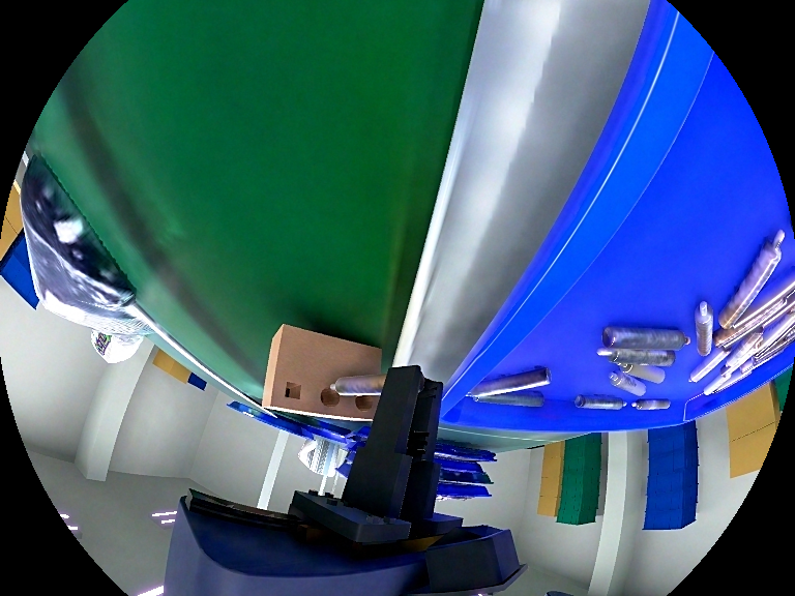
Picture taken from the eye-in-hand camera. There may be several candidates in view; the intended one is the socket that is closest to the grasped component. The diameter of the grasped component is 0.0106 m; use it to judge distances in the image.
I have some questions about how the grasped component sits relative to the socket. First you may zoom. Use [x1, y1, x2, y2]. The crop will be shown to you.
[280, 340, 390, 450]
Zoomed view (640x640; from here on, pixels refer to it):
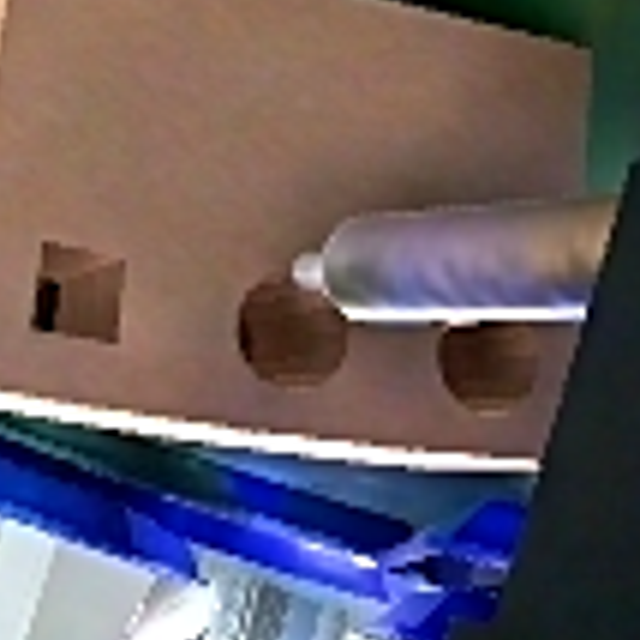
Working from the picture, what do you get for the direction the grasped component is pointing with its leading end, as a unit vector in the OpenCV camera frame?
[-0.77, 0.25, 0.59]
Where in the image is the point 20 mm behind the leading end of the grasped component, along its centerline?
(426, 265)
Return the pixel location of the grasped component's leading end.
(303, 271)
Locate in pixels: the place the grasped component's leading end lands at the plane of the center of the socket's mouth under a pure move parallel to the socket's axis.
(301, 271)
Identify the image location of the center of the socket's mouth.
(293, 330)
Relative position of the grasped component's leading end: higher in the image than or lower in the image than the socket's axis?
higher
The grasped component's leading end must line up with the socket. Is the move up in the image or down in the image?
down
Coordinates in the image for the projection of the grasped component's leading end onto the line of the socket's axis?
(295, 330)
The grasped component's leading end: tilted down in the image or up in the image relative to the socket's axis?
up
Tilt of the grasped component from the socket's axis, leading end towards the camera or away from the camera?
towards
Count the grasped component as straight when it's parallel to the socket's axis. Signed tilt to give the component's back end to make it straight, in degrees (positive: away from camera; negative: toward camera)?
-14.4°
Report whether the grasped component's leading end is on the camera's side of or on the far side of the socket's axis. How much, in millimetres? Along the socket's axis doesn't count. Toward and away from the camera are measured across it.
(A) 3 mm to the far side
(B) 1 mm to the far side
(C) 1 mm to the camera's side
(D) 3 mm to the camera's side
A
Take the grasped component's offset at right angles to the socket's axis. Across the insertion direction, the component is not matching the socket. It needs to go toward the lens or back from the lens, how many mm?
Toward the lens, 3 mm.
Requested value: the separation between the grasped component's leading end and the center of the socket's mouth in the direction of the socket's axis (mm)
1
